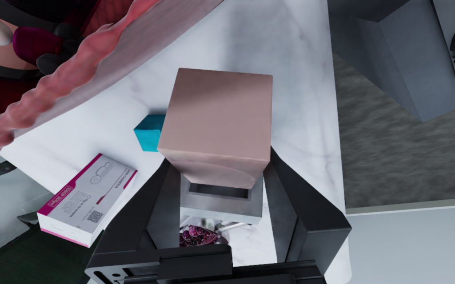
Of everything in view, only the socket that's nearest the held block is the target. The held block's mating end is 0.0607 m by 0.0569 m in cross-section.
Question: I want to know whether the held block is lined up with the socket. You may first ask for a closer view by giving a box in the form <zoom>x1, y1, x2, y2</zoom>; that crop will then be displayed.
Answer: <zoom>120, 50, 350, 280</zoom>
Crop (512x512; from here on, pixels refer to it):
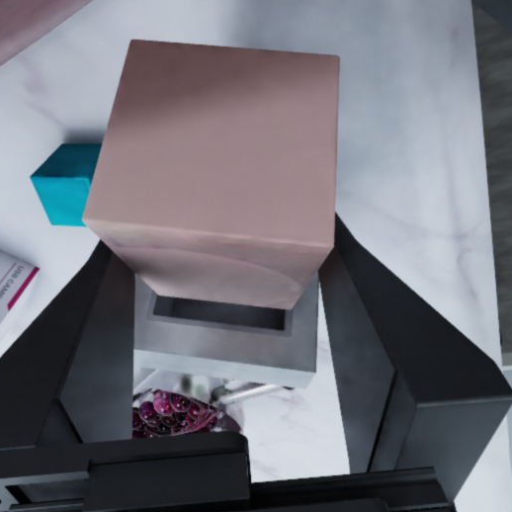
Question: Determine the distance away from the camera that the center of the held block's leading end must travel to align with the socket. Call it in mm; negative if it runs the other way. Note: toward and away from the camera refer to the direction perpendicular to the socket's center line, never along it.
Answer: -5.0
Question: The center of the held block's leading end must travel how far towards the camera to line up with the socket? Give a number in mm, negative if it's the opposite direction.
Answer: 5.0
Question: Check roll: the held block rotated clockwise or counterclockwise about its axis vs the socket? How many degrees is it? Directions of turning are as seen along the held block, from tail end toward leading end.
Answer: 1° counterclockwise
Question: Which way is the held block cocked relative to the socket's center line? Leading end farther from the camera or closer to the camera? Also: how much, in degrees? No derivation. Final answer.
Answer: 9° farther
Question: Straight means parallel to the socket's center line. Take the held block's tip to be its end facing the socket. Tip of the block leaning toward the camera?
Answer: No
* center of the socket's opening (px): (227, 264)
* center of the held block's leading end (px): (231, 242)
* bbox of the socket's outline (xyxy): [152, 208, 293, 330]
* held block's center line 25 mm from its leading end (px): (230, 225)
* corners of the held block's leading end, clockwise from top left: (178, 182), (298, 194), (291, 310), (157, 295)
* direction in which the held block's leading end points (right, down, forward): [0.01, 0.38, 0.93]
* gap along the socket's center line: 12.7 mm
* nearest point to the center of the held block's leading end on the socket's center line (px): (225, 253)
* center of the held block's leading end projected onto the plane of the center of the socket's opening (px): (233, 253)
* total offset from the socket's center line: 6.3 mm
